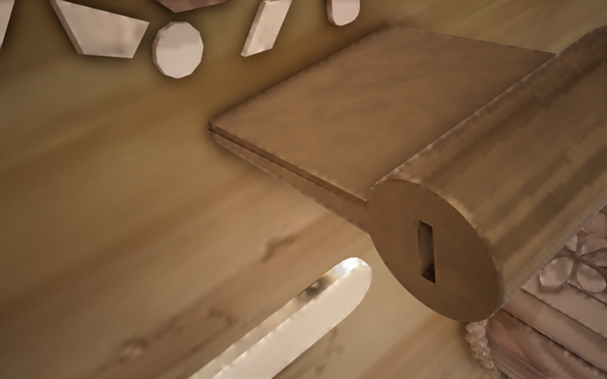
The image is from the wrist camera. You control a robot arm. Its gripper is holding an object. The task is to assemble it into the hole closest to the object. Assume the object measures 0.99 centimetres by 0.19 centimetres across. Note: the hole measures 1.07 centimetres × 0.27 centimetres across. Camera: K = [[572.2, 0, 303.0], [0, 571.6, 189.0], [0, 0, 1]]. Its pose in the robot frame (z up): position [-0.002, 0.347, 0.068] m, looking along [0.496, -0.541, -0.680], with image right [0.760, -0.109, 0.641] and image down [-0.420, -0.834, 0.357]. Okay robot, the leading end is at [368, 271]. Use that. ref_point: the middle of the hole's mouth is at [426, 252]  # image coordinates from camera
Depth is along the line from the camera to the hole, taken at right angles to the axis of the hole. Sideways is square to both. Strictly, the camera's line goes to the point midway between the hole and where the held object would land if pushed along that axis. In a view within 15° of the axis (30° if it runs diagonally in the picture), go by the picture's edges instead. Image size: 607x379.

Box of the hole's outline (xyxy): [416, 218, 435, 284]
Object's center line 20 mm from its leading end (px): [250, 364]
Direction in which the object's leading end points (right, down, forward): [0.75, -0.50, 0.43]
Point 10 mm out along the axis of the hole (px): [375, 294]
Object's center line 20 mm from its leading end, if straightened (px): [251, 364]
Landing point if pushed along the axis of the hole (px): [404, 241]

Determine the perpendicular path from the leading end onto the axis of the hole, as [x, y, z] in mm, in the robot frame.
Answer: [0.0, 0.3, 3.9]

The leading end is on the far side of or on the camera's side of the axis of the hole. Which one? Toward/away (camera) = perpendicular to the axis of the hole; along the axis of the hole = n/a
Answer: Far side

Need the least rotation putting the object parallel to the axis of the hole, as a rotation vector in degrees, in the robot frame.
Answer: [0, 1, 0]

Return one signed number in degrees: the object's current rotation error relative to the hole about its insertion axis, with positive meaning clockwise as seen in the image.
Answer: 10

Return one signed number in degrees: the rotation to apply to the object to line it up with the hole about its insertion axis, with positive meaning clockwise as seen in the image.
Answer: -10
